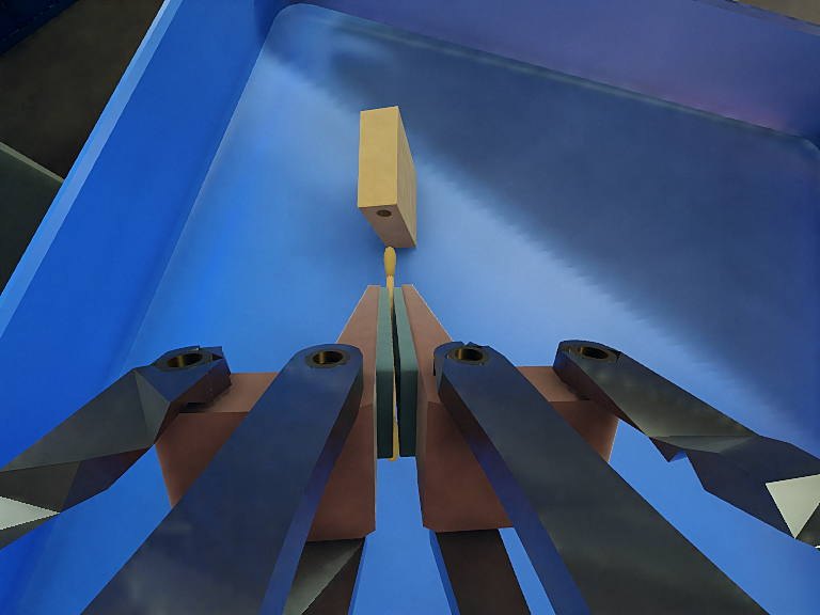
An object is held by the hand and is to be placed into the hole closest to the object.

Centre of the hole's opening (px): (384, 213)
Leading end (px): (389, 247)
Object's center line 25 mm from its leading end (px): (390, 305)
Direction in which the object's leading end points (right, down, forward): [-0.03, -0.94, 0.35]
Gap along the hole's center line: 12.7 mm
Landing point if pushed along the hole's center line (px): (390, 218)
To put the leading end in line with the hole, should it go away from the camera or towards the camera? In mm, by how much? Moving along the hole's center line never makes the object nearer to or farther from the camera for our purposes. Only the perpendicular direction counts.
3.9 mm towards
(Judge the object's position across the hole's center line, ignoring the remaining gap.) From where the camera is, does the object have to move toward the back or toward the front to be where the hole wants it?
front
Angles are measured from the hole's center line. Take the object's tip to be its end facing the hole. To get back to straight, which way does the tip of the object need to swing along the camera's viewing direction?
Toward the camera
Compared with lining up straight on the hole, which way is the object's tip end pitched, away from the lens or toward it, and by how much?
Away from the lens, 11°
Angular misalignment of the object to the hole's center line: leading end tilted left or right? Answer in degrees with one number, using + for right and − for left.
-1
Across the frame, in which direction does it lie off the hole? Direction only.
right
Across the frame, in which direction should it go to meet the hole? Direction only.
left
